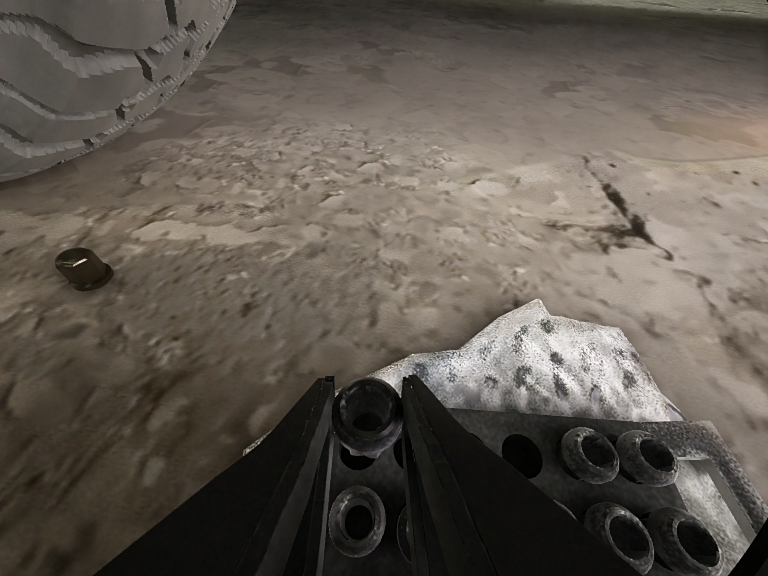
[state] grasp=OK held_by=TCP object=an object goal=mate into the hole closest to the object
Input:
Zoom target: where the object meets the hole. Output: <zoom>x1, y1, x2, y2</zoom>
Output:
<zoom>320, 380, 460, 520</zoom>
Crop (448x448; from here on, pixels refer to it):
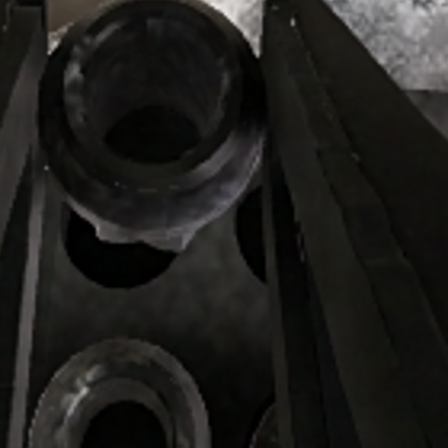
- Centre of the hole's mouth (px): (124, 215)
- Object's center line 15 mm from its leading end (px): (152, 129)

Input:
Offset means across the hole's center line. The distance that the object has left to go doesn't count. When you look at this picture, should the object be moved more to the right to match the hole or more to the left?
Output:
left

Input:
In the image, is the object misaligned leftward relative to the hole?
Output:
No

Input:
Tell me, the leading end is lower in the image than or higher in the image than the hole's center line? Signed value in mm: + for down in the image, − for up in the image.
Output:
4

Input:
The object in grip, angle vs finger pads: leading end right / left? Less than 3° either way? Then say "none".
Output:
none
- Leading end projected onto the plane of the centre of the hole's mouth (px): (150, 248)
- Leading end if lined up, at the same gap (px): (118, 131)
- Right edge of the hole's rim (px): (188, 216)
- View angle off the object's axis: 14°
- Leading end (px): (151, 171)
